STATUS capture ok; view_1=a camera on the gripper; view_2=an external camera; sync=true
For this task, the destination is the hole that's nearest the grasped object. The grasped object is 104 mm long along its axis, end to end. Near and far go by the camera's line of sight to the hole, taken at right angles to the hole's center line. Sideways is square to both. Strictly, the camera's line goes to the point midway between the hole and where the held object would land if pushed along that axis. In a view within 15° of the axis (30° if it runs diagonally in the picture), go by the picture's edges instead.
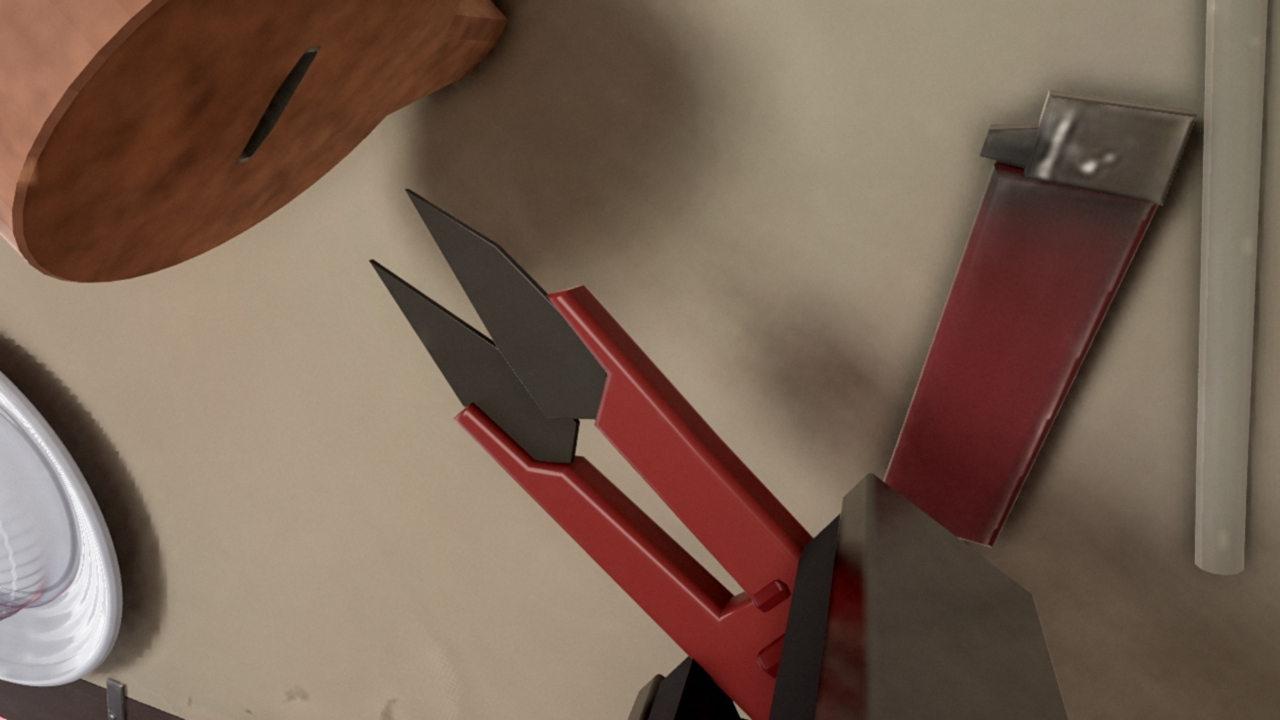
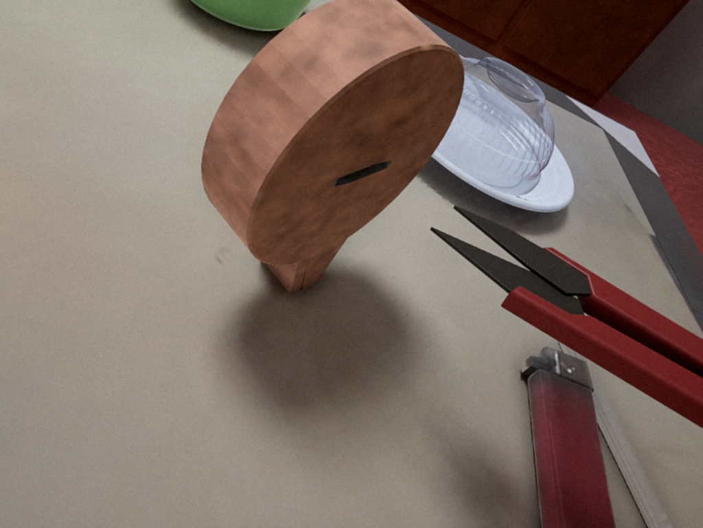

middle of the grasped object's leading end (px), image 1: (388, 225)
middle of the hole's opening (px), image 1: (276, 107)
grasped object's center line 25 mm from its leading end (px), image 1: (522, 367)
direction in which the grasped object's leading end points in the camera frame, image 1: [-0.69, -0.71, 0.16]
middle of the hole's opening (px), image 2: (363, 172)
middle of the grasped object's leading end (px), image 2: (442, 217)
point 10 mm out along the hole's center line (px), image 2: (389, 200)
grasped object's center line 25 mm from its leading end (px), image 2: (538, 275)
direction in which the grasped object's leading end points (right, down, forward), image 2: [-0.79, -0.54, 0.30]
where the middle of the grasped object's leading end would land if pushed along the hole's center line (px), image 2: (381, 155)
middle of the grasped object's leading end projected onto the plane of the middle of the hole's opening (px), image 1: (262, 91)
